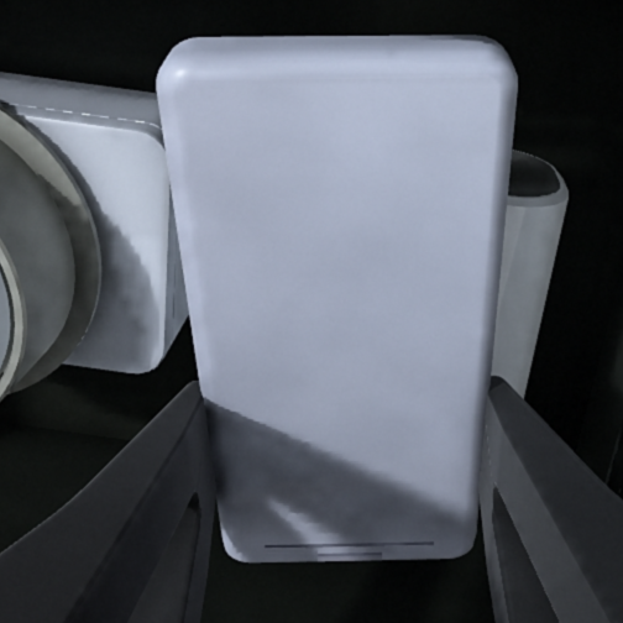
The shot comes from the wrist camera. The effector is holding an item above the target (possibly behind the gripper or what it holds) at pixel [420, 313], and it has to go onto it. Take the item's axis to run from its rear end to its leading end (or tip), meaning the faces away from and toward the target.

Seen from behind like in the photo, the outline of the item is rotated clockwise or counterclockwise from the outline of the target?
counterclockwise
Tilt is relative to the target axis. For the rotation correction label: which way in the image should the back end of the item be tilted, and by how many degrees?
Left, 5°
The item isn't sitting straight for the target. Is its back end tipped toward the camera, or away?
Away
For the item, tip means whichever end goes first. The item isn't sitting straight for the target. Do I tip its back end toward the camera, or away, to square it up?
Toward
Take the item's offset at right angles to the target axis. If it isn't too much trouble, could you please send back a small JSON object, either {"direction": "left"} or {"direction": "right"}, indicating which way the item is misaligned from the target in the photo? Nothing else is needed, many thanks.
{"direction": "left"}
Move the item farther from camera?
Yes
